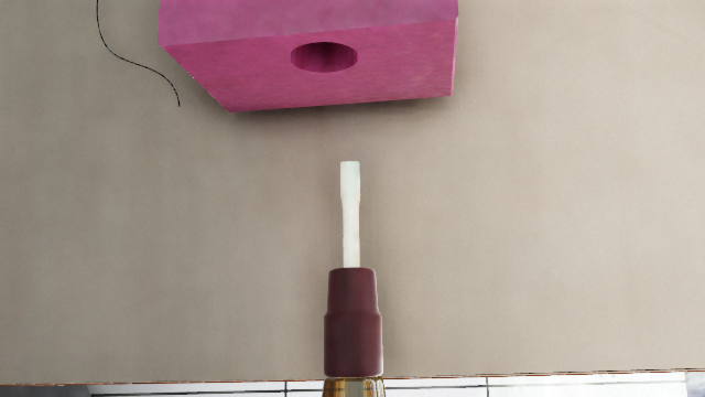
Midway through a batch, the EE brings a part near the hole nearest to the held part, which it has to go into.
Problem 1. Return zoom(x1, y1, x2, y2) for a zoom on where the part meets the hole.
zoom(160, 0, 490, 330)
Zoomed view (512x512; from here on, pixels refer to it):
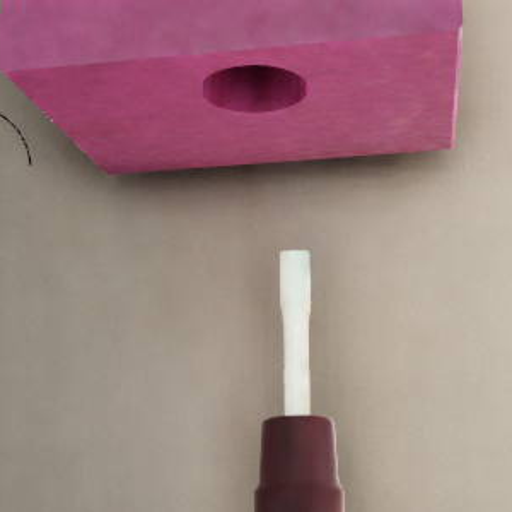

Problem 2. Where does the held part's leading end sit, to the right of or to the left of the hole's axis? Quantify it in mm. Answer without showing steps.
5.0 mm right

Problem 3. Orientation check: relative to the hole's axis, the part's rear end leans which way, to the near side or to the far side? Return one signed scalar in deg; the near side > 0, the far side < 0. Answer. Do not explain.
2

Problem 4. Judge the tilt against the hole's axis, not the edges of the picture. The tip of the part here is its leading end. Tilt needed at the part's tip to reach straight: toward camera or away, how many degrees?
Toward, 2°

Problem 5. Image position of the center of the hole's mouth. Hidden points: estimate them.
(254, 90)

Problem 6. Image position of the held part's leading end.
(294, 251)

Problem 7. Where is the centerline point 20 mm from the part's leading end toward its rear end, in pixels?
(297, 402)

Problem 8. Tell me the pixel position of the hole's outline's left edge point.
(199, 91)

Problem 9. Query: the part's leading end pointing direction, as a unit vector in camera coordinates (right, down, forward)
[-0.02, -0.97, 0.23]

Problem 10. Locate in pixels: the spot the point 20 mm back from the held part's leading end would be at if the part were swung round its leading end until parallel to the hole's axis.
(298, 403)

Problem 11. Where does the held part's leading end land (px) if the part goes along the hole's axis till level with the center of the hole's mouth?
(290, 90)
